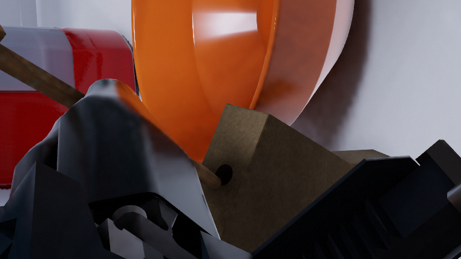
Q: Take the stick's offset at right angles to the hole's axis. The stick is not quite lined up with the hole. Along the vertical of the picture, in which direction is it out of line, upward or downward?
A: Downward

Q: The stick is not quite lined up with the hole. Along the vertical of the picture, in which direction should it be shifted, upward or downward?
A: Upward

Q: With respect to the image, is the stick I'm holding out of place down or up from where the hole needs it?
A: down

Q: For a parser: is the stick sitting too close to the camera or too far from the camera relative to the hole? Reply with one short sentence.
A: It is too close to the camera.

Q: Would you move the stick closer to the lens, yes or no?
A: No

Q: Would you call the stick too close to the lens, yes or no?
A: Yes

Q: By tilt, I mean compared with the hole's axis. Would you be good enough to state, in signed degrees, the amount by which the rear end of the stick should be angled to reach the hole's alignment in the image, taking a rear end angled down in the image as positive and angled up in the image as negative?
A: +5°
